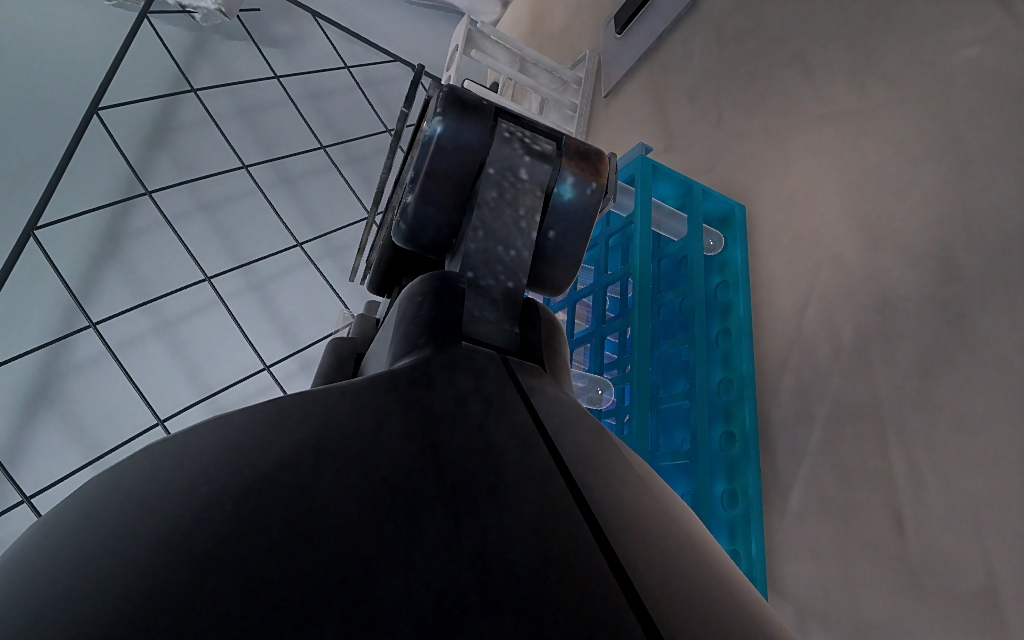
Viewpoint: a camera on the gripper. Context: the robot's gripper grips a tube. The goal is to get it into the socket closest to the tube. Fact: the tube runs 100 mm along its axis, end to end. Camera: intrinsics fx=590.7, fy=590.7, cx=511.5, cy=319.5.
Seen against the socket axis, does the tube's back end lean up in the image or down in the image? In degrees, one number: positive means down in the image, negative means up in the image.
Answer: 1
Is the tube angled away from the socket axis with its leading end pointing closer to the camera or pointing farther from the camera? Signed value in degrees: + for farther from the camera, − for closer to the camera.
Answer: -1
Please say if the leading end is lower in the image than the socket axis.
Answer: No
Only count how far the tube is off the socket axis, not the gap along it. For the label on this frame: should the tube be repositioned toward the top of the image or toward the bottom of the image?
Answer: Bottom
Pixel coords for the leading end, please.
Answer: (610, 396)
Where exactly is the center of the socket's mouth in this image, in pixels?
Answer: (612, 411)
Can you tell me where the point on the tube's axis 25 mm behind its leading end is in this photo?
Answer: (552, 381)
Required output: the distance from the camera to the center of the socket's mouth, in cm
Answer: 22.1 cm
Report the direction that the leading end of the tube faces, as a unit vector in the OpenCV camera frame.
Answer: [0.87, 0.26, 0.42]
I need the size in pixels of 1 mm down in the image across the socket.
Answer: 2.8
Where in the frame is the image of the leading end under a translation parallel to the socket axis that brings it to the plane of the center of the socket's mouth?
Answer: (615, 397)
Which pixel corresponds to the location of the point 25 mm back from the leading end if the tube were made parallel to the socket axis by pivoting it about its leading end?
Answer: (553, 380)
